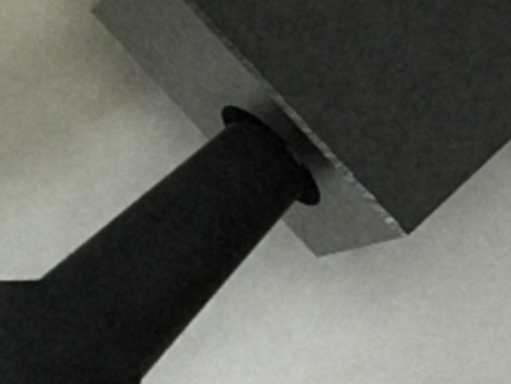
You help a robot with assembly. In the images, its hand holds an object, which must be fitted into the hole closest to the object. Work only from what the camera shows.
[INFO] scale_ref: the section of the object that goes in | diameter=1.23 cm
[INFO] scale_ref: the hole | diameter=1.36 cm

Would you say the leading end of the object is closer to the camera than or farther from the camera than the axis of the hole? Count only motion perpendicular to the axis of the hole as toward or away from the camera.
Closer
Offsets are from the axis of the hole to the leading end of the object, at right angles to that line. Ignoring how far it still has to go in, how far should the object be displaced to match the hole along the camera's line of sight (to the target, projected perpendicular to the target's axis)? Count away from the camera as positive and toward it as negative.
+2 mm
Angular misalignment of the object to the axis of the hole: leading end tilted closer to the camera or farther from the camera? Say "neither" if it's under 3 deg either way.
Farther
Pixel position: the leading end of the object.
(263, 160)
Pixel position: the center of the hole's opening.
(270, 156)
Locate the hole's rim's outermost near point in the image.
(285, 141)
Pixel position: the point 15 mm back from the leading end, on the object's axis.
(162, 258)
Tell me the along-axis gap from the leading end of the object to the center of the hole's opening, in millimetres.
1
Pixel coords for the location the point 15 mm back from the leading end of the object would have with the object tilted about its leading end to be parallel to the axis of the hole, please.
(153, 264)
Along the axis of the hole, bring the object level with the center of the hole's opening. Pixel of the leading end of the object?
(273, 151)
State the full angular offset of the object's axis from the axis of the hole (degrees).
12
